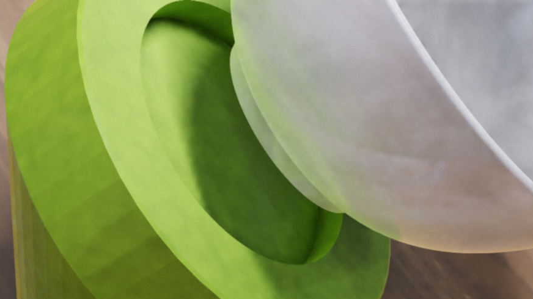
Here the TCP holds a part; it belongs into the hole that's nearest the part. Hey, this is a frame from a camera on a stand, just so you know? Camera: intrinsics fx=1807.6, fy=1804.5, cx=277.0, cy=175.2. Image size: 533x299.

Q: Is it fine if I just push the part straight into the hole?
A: No. Tilt the part's tail end 8° closer to the camera, pivoting on its leading end. Move the part 6 mm up in the image and 17 mm closer to the camera. Then guide it straight in.
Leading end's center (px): (294, 125)
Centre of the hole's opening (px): (246, 129)
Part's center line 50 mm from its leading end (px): (436, 33)
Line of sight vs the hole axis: 59°
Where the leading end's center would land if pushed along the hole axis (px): (282, 132)
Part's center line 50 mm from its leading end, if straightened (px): (430, 41)
